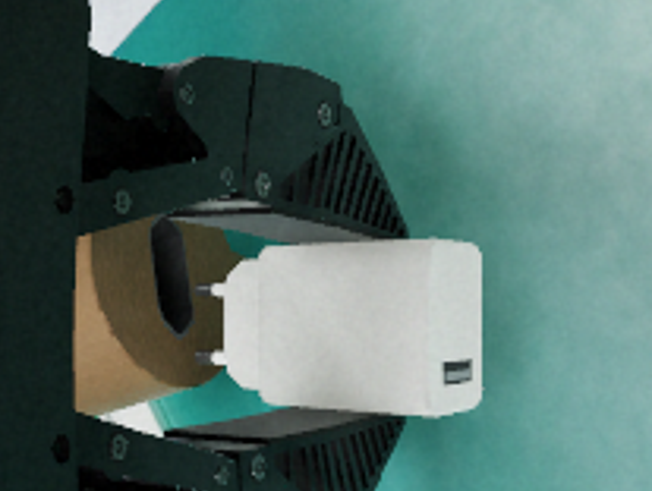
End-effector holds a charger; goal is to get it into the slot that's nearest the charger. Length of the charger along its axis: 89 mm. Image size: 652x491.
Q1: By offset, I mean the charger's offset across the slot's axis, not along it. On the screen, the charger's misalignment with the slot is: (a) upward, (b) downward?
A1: (b) downward
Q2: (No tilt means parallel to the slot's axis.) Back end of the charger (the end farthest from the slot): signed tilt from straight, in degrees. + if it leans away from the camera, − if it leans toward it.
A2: -10.6°
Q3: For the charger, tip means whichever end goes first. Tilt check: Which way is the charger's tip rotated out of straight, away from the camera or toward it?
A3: The tip is rotated 10.6° away from the camera.
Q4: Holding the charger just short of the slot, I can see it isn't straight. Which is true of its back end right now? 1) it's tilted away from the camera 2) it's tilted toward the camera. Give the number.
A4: 2
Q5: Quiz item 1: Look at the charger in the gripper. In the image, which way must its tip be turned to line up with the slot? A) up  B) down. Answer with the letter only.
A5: B
